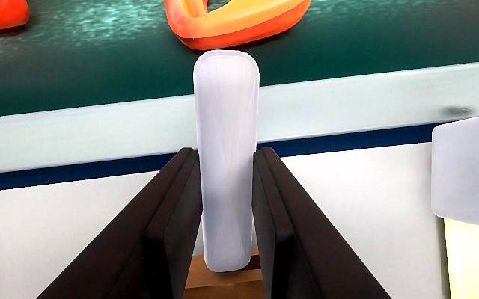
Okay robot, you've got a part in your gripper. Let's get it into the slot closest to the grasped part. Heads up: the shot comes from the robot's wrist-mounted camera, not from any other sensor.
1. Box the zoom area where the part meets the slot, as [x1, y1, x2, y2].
[70, 89, 280, 299]
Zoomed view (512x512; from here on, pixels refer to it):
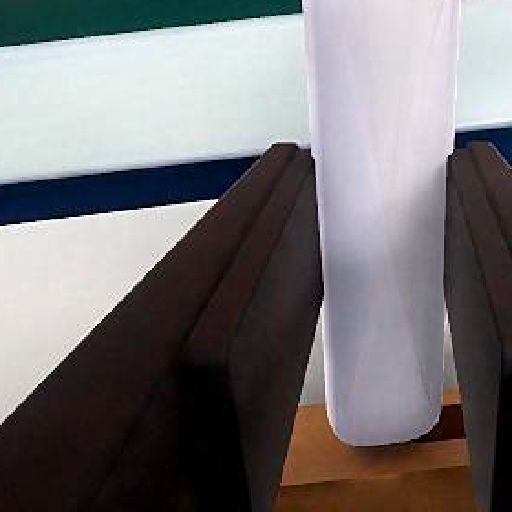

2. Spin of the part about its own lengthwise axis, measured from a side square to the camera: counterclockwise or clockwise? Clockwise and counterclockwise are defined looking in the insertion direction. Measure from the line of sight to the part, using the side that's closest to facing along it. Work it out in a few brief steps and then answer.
Across its leading end, its midline runs from (345, 437) to (424, 427)
Square to the camera, that would run from (345, 434) to (425, 430)
So it's rolled about 5° counterclockwise
So: counterclockwise

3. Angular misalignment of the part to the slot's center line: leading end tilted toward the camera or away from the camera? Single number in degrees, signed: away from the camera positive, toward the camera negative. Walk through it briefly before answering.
If it were straight, the part would be seen about 51° from end-on
It's seen about 39° from end-on
Its rear end leans 51 - 39 = 12° toward the camera, so its leading end points away from the camera
So: 12

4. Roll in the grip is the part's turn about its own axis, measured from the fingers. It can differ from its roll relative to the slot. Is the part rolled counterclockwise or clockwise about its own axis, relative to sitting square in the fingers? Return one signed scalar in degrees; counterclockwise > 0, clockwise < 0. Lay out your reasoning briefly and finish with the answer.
Across its leading end, its midline runs from (345, 437) to (424, 427)
Square in the fingers, that would run from (345, 433) to (425, 432)
So it's rolled about 7° counterclockwise
So: 7

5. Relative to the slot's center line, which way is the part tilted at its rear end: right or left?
right

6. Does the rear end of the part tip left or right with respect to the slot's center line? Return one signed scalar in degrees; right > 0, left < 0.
7

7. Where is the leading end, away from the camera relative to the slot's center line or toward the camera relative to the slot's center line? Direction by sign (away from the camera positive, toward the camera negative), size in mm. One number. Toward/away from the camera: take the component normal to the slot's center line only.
-1.6

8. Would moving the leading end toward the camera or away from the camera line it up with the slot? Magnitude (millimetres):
away, 1.6 mm

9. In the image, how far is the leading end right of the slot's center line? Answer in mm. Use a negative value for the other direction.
-15.0

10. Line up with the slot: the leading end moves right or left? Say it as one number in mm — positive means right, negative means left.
15.0

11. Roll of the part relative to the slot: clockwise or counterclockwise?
counterclockwise

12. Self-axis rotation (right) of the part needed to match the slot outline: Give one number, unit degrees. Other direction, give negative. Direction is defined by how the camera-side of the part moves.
-8

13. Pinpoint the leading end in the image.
(385, 432)

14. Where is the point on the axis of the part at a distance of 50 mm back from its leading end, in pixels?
(383, 186)

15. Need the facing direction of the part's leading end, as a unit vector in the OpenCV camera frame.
[-0.01, 0.94, 0.34]

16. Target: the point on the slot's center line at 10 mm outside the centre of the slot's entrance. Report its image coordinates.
(459, 371)

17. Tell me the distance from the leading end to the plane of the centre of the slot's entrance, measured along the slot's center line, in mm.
1.1 mm

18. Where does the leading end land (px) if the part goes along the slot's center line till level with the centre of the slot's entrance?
(386, 438)

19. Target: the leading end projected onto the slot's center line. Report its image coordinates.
(464, 414)

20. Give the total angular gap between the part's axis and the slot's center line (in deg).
13°
